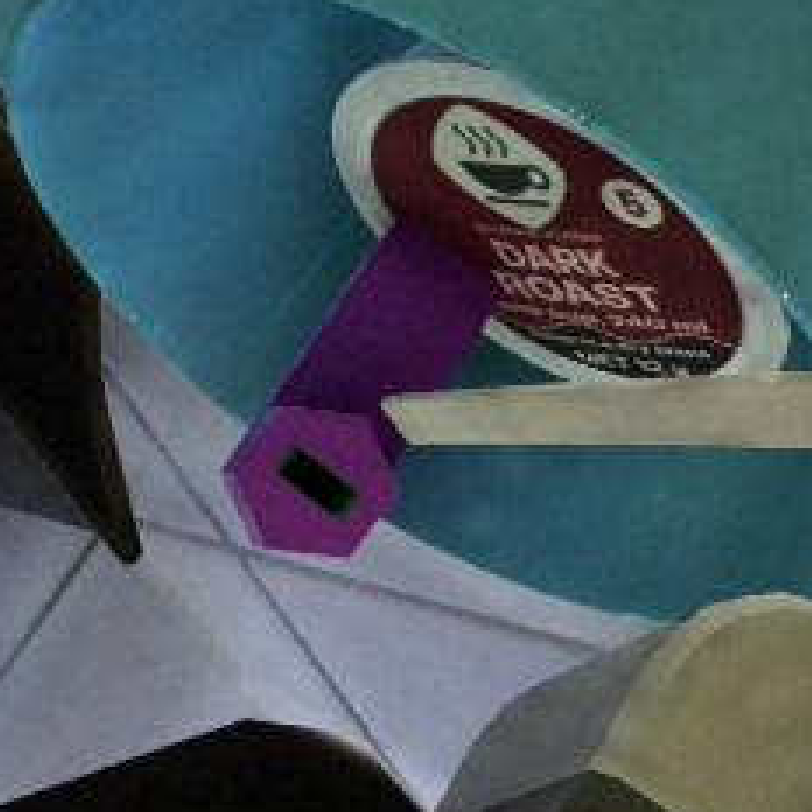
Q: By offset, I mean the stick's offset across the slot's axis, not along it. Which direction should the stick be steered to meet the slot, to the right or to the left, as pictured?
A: It should be steered to the left.

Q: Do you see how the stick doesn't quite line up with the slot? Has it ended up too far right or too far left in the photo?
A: It's ended up too far right.

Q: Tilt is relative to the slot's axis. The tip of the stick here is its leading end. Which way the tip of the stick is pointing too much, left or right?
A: It points too much to the left.

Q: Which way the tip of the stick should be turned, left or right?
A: It should be turned to the right.

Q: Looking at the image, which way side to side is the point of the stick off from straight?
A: Left

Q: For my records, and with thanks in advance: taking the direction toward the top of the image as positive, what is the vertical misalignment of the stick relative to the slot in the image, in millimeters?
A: +5.8 mm

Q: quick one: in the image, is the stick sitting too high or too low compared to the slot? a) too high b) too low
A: a

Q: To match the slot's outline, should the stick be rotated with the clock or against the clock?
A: against
